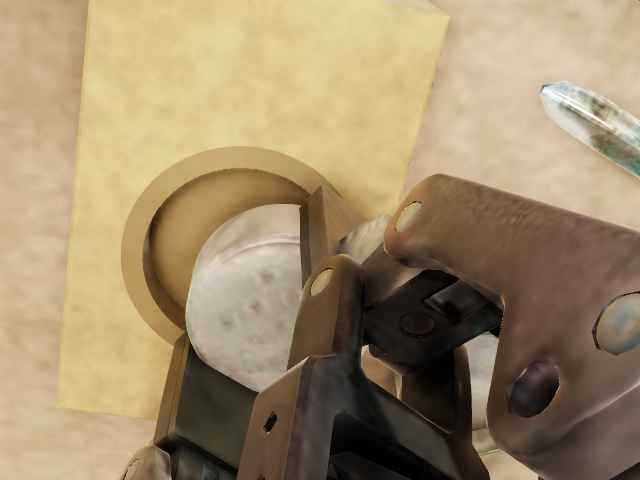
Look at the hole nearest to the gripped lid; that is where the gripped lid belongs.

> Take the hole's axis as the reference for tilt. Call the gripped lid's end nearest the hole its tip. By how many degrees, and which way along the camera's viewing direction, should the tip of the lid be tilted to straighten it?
4° away from the camera
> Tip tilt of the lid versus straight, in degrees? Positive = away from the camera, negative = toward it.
-4°
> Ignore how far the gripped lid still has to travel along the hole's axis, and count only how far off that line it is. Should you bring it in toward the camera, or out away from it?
In toward the camera
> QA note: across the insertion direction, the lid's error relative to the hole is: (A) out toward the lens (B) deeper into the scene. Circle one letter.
B
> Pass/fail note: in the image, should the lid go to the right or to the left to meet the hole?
To the left
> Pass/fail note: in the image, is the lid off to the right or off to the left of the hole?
Off to the right
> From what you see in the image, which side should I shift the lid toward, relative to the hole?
The left
